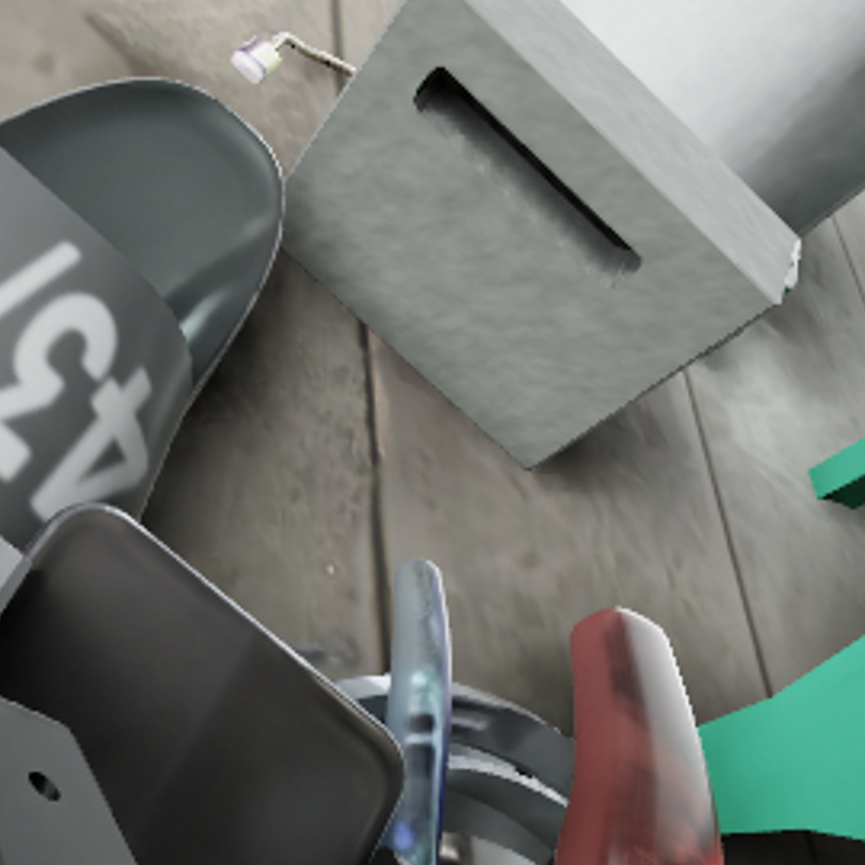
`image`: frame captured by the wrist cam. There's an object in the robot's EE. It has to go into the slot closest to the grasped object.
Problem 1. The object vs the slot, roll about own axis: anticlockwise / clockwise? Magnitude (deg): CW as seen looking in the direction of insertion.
clockwise, 4°
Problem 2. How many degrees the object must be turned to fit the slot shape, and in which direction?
4° counterclockwise
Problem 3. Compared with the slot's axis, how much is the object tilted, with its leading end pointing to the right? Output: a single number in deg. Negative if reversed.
2
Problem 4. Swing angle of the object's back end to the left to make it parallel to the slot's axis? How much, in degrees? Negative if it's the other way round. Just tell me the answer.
-2
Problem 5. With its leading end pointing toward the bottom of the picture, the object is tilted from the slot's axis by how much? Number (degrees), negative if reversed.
-10
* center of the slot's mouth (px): (526, 182)
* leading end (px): (254, 626)
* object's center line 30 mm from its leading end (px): (156, 783)
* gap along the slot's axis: 168.8 mm
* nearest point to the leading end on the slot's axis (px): (237, 619)
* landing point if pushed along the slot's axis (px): (537, 184)
